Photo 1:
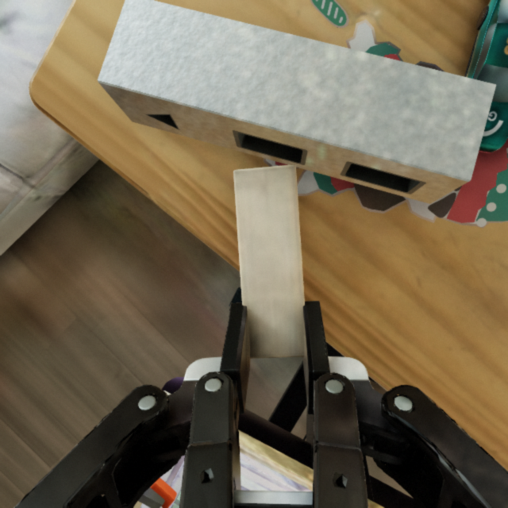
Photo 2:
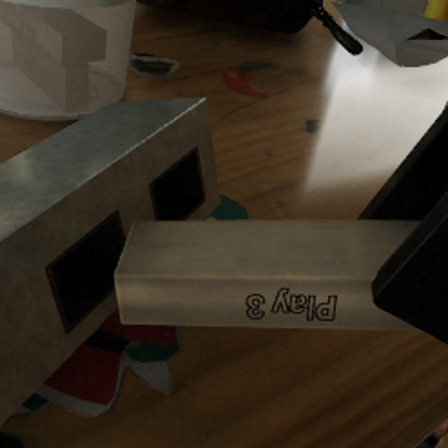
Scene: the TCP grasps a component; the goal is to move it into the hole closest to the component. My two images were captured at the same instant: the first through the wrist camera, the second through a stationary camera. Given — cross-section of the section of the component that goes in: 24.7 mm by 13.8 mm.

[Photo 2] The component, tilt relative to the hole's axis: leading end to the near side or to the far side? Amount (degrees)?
21 degrees to the near side
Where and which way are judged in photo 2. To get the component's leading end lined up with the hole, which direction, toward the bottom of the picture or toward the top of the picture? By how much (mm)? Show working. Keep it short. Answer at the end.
Leading end at (126, 270), hole at (93, 269)
Gap along the axis ≈ 9.3 mm
Pushed straight in, it lands at (94, 267)
Its miss has a component of 2.6 px toward the top of the picture
Scale that way ≈ 4.14 px/mm
Offset = 2.6 / 4.14 = 0.6 mm
Answer: 0.6 mm down
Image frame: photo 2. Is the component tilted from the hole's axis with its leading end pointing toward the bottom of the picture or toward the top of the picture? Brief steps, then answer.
Leading end at (126, 270)
50 mm back along its center line: (346, 272)
If it were straight, that would be at (340, 292)
The difference has a component of 22.5 px toward the top of the picture
At about 4.82 px/mm, that's 22.5 / 4.82 = 4.7 mm
Its tail end leans asin(4.7 / 50) = 5° that way, so its leading end points toward the bottom of the picture
Answer: down
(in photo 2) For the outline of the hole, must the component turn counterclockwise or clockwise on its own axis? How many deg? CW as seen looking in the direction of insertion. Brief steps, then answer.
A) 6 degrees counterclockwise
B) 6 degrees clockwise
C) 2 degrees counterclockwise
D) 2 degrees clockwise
Across its leading end, its midline runs from (123, 245) to (130, 294)
Matched to the hole, that would run from (123, 244) to (129, 295)
So it's rolled about 2° counterclockwise
Answer: D
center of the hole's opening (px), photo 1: (270, 148)
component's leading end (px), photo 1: (265, 170)
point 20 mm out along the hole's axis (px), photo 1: (255, 194)
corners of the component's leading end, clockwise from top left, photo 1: (232, 169), (295, 163), (295, 170), (238, 175)
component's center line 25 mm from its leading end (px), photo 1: (269, 231)
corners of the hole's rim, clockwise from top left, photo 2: (50, 267), (115, 215), (128, 271), (69, 327)
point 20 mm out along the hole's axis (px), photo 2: (164, 277)
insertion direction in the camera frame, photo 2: [-0.86, -0.13, 0.49]
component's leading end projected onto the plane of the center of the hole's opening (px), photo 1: (272, 148)
